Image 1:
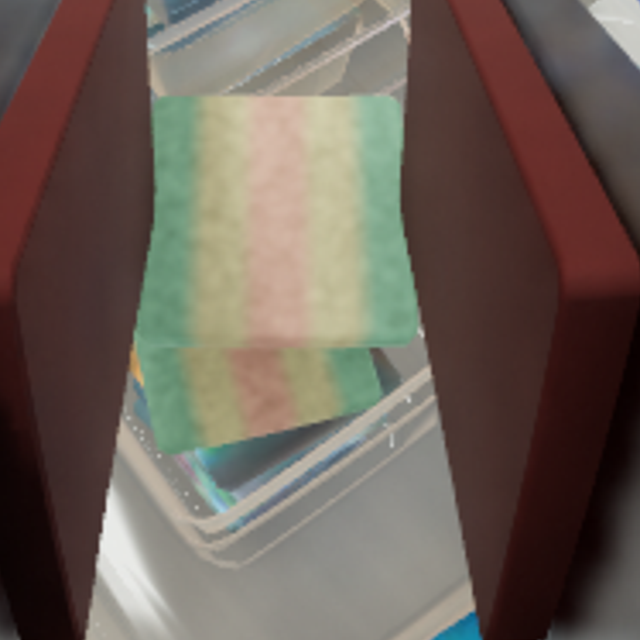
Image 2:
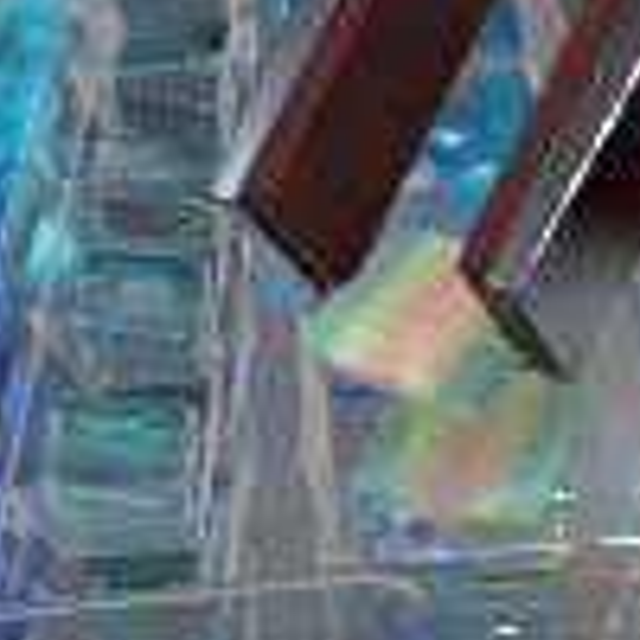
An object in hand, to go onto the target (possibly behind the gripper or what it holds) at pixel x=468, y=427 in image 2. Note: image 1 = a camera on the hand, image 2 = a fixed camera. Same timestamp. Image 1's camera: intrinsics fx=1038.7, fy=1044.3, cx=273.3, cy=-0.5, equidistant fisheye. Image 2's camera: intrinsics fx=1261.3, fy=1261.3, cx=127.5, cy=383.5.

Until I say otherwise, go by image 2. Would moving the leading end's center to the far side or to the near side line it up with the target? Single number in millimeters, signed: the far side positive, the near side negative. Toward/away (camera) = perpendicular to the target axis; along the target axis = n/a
0
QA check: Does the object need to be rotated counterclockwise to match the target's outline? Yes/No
Yes
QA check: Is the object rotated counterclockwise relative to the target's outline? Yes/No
No
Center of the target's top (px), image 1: (244, 318)
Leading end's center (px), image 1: (277, 224)
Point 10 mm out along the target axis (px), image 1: (241, 274)
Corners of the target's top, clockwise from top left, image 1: (112, 239), (322, 194), (387, 398), (156, 453)
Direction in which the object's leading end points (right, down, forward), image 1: [-0.01, 0.63, 0.77]
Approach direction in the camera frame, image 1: [0.00, 0.63, 0.78]
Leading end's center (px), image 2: (434, 325)
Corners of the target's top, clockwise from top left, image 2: (405, 347), (585, 377), (541, 521), (348, 479)
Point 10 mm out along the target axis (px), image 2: (467, 365)
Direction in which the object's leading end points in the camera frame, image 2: [0.20, 0.70, 0.69]
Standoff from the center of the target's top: 16 mm
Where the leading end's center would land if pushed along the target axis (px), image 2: (437, 428)
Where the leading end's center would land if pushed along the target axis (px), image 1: (276, 301)
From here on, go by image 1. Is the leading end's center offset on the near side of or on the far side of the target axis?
Far side
